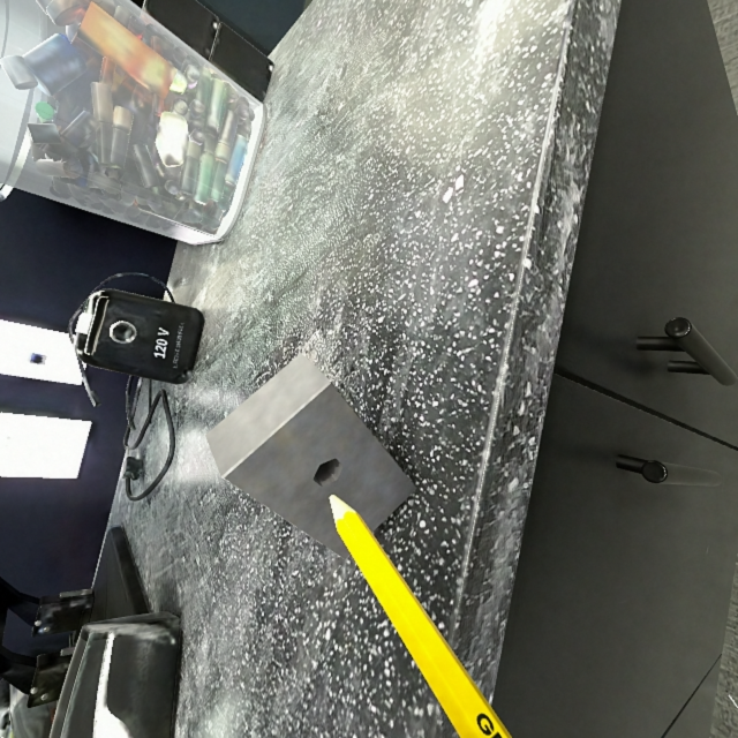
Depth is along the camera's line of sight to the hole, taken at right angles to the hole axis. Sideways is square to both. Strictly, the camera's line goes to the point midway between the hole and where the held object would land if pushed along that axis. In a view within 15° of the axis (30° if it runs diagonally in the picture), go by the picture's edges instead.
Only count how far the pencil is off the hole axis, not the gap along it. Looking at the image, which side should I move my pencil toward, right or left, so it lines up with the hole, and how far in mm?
Right, 3.4 mm

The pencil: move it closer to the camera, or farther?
Farther

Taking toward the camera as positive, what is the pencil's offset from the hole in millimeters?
2.7 mm
